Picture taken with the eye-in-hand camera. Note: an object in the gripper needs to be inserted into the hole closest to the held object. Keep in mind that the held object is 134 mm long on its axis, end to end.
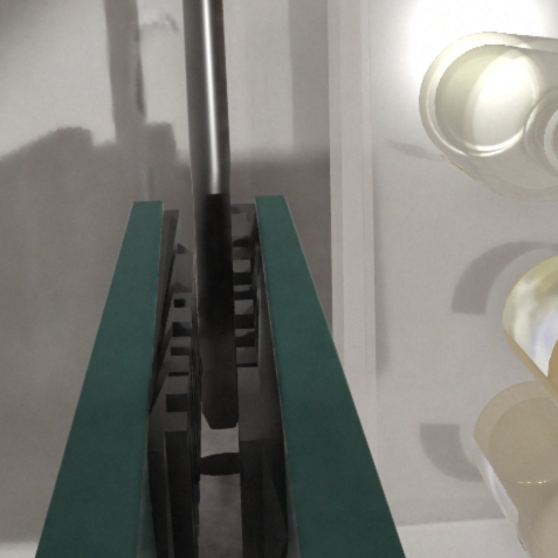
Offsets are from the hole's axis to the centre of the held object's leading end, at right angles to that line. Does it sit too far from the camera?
Yes.

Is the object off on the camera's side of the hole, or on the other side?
the other side

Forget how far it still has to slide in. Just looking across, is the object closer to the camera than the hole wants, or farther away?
farther away
